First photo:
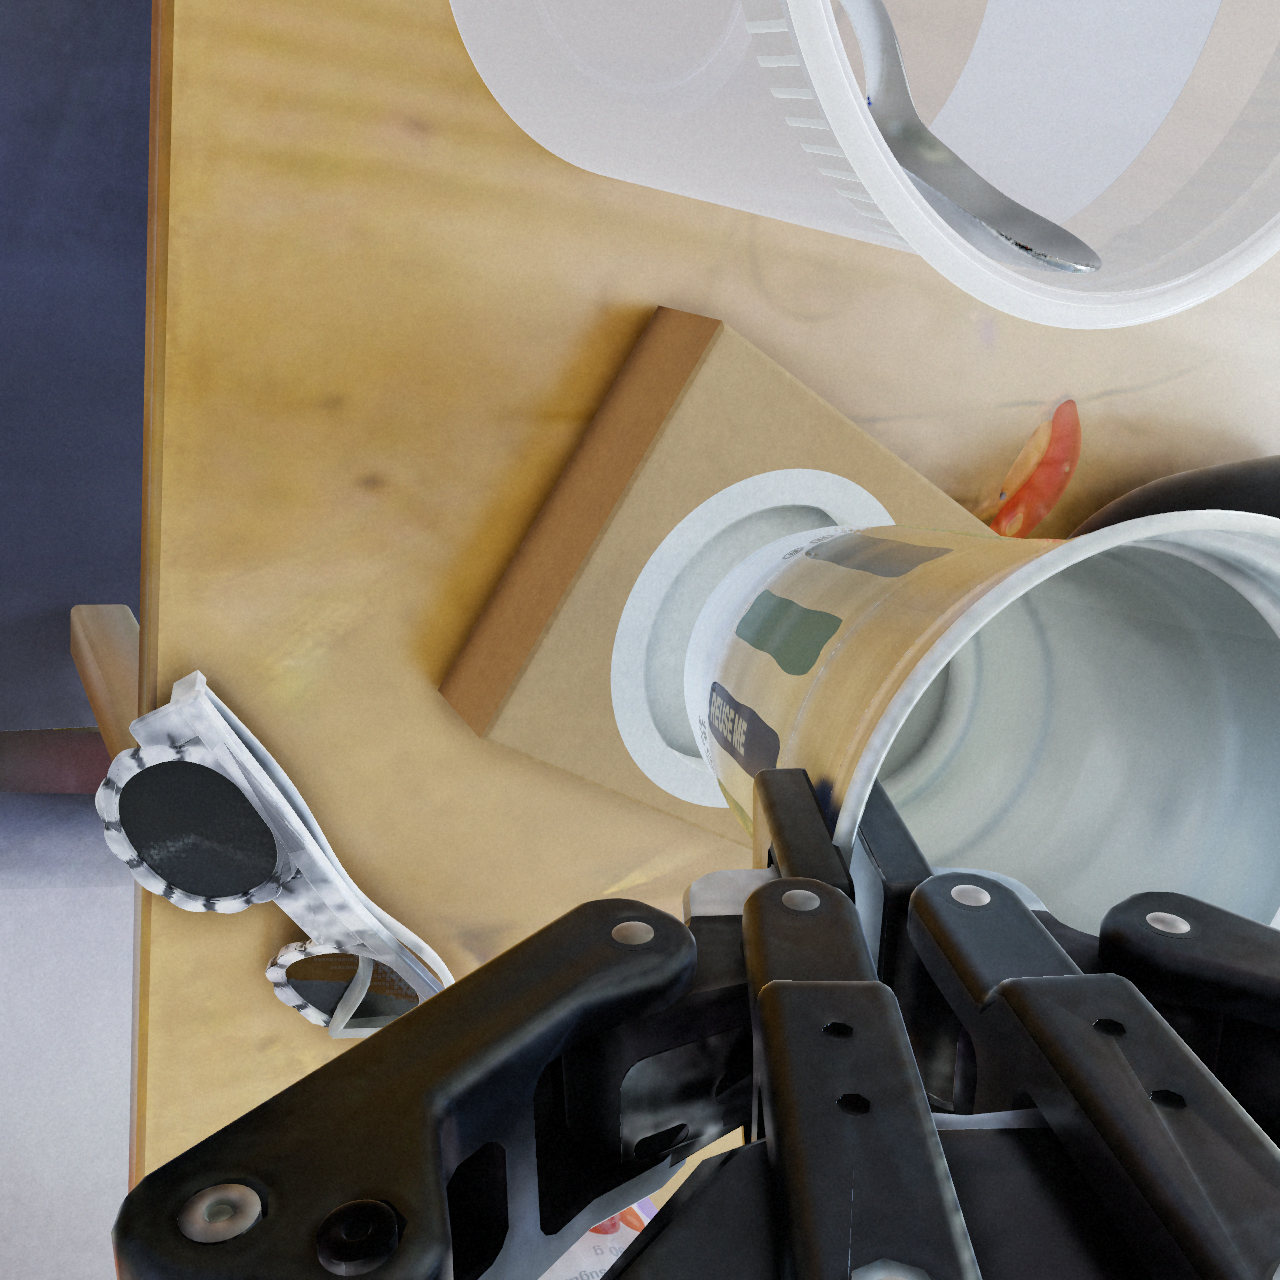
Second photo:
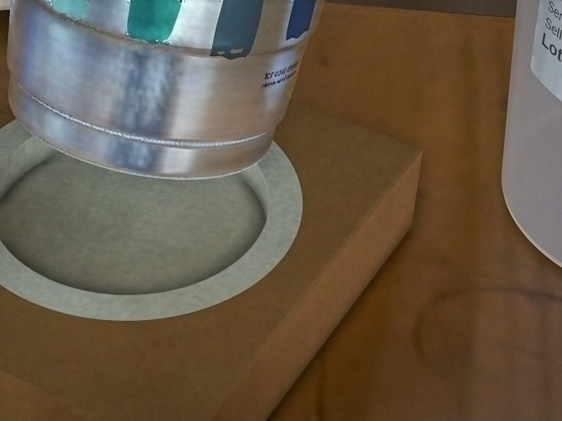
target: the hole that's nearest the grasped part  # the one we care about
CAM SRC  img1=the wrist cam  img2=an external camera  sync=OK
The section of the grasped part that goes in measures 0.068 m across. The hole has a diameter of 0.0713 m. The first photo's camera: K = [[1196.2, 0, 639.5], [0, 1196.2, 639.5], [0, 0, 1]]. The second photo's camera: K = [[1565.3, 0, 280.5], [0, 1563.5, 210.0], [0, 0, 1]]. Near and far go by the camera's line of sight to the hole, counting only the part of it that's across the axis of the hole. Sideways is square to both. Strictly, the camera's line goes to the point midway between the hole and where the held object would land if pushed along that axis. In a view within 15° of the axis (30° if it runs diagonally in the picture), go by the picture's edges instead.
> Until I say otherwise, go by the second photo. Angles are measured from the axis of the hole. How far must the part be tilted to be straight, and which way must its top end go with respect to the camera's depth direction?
15 degrees, top end toward the camera
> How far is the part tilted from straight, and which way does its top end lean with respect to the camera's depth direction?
15 degrees, top end away from the camera
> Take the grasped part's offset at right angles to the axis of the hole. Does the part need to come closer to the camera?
Yes.
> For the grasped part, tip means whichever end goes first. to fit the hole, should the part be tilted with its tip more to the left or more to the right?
right
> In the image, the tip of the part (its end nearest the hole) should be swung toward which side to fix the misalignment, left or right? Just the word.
right
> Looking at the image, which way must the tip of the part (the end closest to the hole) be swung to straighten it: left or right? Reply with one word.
right
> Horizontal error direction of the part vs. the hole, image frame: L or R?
R
